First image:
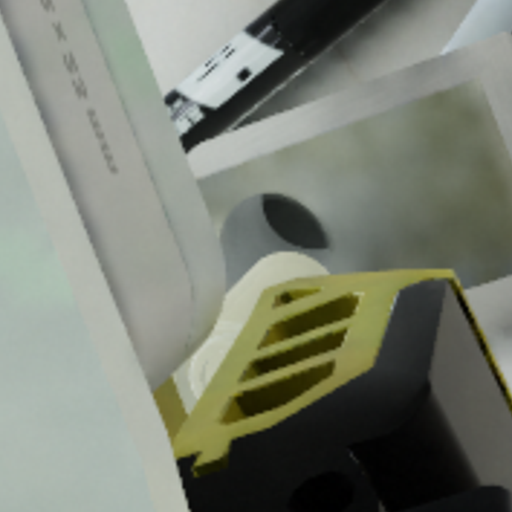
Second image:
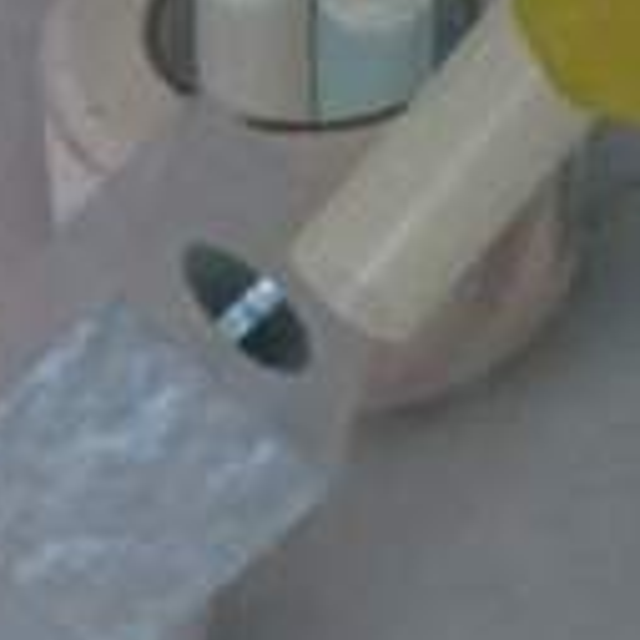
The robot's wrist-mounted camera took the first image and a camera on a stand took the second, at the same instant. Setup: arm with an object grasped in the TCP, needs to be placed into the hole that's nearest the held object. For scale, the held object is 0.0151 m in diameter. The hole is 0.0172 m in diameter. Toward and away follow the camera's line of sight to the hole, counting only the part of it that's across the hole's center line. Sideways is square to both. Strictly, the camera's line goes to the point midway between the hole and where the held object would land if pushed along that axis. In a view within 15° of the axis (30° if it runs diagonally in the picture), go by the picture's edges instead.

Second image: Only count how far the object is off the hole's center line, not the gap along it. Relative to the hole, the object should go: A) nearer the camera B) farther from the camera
A

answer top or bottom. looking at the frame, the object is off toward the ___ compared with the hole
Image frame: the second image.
bottom

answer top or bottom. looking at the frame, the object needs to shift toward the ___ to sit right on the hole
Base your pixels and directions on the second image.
top

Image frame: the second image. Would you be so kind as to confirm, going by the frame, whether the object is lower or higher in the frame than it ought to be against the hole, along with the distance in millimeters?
Lower, 6.0 mm

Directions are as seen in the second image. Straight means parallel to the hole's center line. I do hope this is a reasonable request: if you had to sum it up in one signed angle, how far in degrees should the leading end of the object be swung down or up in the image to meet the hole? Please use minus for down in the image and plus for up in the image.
+7.0°

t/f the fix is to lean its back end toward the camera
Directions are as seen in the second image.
true

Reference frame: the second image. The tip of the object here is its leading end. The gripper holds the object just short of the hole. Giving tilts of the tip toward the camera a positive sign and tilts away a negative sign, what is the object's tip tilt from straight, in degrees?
+4.9°
